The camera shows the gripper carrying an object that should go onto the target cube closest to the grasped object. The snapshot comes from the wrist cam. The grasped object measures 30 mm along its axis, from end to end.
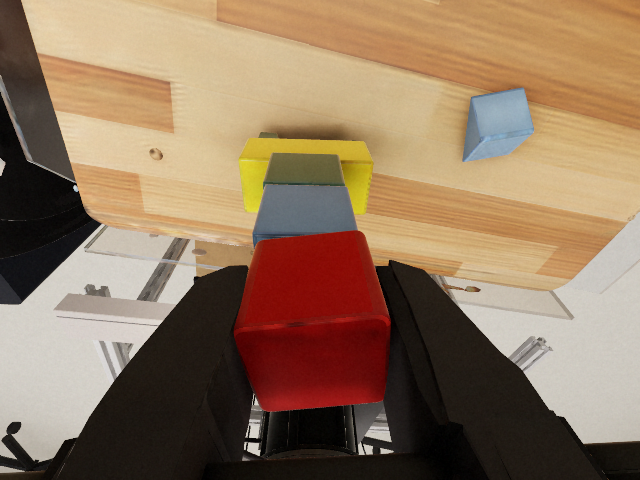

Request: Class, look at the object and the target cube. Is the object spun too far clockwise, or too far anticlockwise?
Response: anticlockwise

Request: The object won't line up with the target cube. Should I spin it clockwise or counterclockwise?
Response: Spin it 8.1° clockwise.

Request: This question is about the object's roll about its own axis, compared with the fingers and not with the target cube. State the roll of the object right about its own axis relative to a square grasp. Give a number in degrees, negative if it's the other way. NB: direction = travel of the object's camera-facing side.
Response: -5.2

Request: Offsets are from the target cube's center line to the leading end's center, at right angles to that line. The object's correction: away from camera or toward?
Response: Away from the camera.

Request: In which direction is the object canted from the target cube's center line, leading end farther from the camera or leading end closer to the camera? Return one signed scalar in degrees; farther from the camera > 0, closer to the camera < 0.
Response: +4.4

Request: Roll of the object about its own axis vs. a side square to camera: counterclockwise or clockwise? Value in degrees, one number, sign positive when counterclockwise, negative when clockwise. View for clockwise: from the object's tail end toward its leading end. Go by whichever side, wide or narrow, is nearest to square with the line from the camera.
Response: +5.1
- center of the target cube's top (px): [305, 274]
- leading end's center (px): [315, 276]
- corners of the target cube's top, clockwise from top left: [250, 233], [361, 235], [350, 307], [259, 306]
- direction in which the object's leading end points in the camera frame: [-0.03, -0.54, 0.84]
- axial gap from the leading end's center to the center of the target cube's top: 2 mm
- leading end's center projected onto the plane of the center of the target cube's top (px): [314, 272]
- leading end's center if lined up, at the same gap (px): [305, 278]
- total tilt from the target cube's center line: 4.4°
